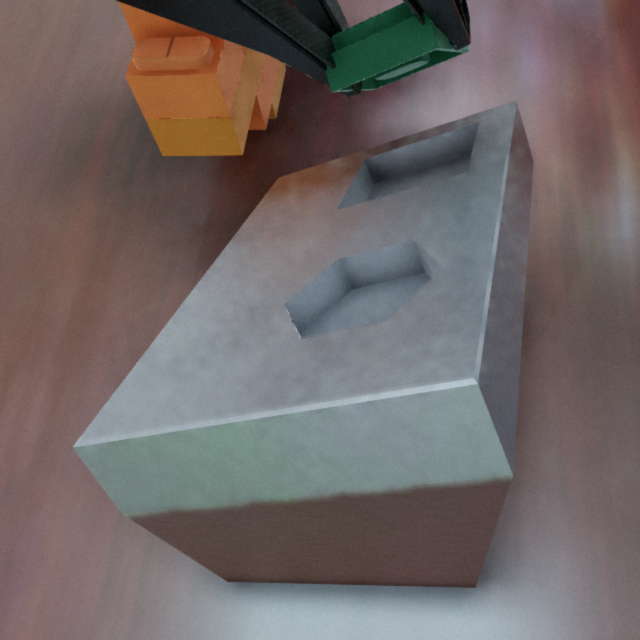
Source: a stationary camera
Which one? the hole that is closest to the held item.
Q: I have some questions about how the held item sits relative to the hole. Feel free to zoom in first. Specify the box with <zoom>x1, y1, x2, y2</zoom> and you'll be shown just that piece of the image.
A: <zoom>270, 0, 550, 280</zoom>
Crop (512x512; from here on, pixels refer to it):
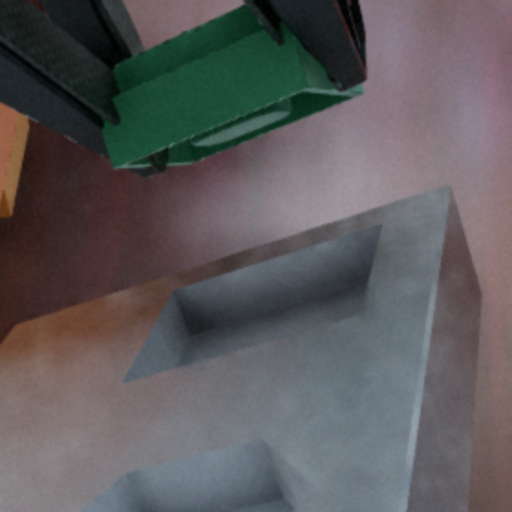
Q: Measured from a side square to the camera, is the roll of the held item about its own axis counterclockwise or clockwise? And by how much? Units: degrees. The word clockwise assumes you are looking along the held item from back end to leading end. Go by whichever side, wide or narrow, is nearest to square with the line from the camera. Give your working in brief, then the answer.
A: Across its leading end, its midline runs from (153, 166) to (338, 90)
Square to the camera, that would run from (145, 165) to (342, 93)
So it's rolled about 18° clockwise
Answer: 18° clockwise
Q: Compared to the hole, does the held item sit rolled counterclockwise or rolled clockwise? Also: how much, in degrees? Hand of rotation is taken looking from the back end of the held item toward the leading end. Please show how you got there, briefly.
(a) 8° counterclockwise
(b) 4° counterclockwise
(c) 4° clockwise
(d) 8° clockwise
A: Across its leading end, its midline runs from (153, 166) to (338, 90)
Matched to the hole, that would run from (150, 166) to (340, 90)
So it's rolled about 4° clockwise
Answer: c
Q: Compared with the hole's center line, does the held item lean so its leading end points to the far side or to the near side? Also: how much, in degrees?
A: 18° to the near side
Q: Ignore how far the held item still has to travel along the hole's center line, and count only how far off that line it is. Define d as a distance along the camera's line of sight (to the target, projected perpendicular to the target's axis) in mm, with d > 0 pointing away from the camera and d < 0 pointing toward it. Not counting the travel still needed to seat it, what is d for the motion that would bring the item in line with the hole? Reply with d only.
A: -15.8
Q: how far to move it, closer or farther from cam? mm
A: closer, 15.8 mm
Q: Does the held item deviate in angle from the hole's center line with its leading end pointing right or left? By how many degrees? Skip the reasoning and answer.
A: 3° left
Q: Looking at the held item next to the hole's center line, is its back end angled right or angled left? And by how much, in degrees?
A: 3° right
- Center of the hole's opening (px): (256, 301)
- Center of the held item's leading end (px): (242, 130)
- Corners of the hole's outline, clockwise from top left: (173, 290), (382, 223), (360, 314), (121, 384)
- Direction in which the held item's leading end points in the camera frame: [0.32, 0.93, 0.17]
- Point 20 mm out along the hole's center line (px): (209, 175)
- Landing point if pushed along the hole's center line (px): (286, 255)
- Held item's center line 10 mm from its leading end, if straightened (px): (219, 65)
